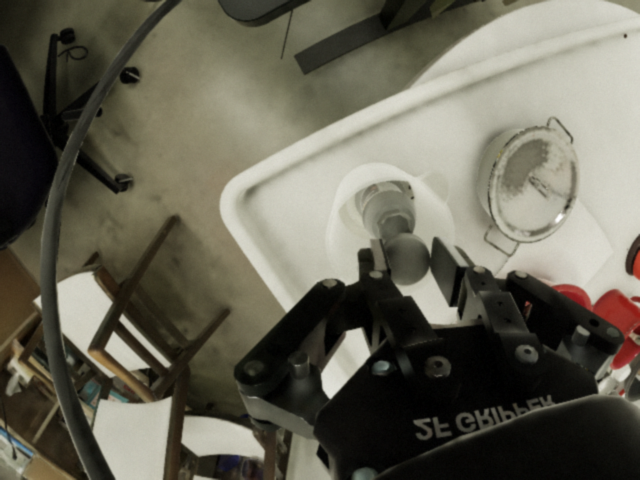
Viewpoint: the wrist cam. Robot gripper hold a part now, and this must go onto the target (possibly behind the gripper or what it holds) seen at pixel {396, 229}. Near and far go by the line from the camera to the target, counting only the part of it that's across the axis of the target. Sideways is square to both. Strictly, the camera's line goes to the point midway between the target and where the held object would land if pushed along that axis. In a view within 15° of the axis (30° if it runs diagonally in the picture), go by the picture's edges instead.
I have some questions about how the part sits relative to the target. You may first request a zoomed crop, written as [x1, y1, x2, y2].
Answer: [330, 190, 460, 320]
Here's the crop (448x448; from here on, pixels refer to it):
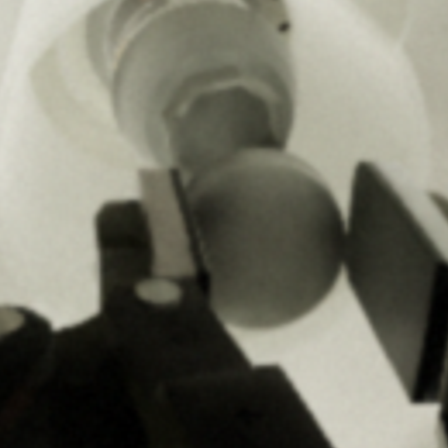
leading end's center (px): (254, 235)
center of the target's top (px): (227, 137)
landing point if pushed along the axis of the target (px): (223, 163)
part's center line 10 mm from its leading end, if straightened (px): (267, 265)

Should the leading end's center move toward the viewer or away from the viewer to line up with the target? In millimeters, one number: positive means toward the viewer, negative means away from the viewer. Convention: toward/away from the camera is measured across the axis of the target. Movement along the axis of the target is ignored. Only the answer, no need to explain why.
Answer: 4.6

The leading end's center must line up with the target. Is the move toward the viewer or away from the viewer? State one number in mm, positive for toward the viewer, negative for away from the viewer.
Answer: 4.6

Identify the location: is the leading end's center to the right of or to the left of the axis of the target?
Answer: left

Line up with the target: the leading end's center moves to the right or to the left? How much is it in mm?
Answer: right, 2.9 mm
